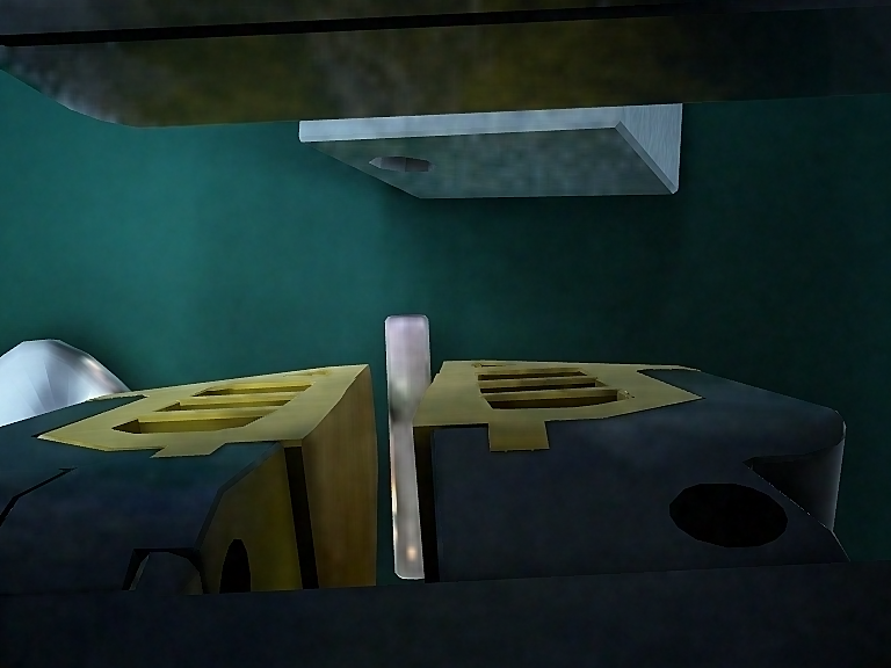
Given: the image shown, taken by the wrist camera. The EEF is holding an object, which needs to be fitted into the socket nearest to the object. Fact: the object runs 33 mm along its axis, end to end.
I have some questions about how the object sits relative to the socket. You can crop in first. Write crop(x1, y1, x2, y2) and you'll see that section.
crop(100, 0, 640, 540)
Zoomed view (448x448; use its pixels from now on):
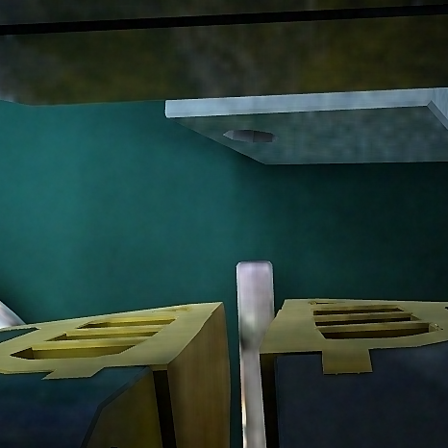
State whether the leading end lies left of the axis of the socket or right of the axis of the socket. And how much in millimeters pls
2 mm right
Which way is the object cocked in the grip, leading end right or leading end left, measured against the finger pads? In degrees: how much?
0.0 degrees
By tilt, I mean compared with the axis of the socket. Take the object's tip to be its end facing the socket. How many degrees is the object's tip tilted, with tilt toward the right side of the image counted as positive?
-6.1°
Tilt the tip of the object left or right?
Right
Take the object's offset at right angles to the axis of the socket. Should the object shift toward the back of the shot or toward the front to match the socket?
Toward the front
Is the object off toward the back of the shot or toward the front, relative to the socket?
Toward the back
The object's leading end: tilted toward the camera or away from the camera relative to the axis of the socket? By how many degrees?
0.8 degrees away
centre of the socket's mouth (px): [251, 136]
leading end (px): [254, 262]
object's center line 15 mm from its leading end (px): [258, 358]
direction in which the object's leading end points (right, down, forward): [-0.04, -1.00, 0.06]
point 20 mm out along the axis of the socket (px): [242, 265]
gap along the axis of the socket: 19 mm
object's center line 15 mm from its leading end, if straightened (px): [247, 358]
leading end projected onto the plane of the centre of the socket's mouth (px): [262, 139]
